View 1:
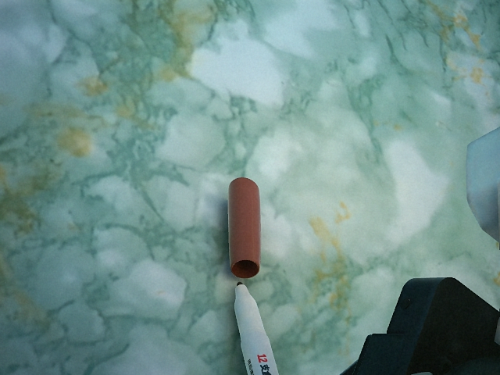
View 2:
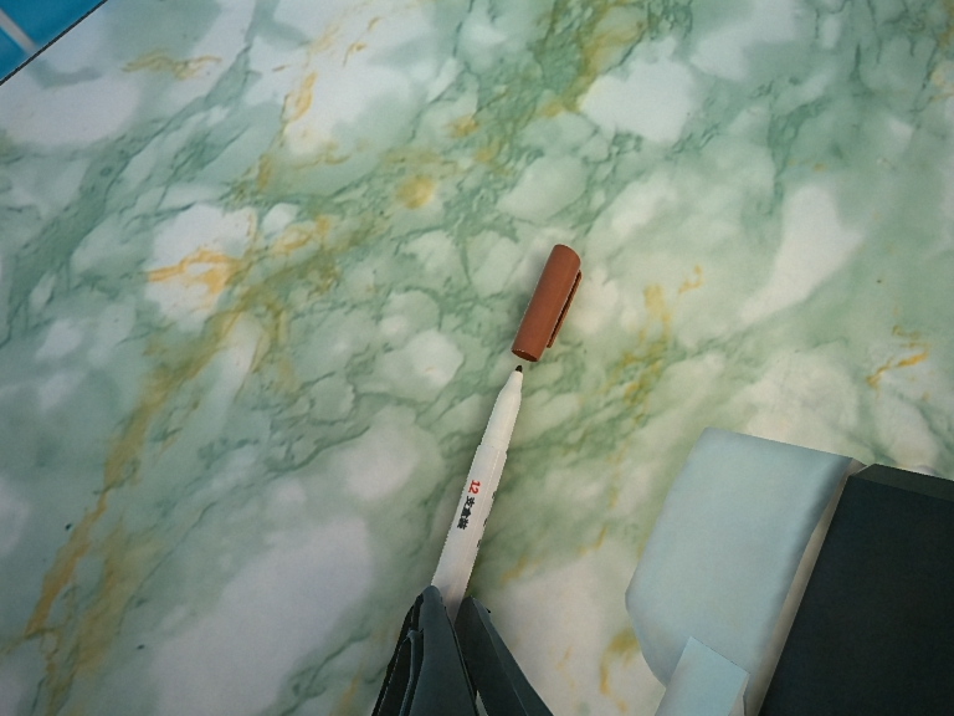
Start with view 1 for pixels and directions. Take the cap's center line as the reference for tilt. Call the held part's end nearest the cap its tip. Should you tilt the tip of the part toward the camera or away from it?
toward

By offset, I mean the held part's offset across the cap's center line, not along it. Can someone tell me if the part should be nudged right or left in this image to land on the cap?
It should be nudged right.

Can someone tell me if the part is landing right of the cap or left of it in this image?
It's landing left of it.

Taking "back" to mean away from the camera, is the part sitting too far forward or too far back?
too far back

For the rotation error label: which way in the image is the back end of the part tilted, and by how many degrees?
Right, 9°
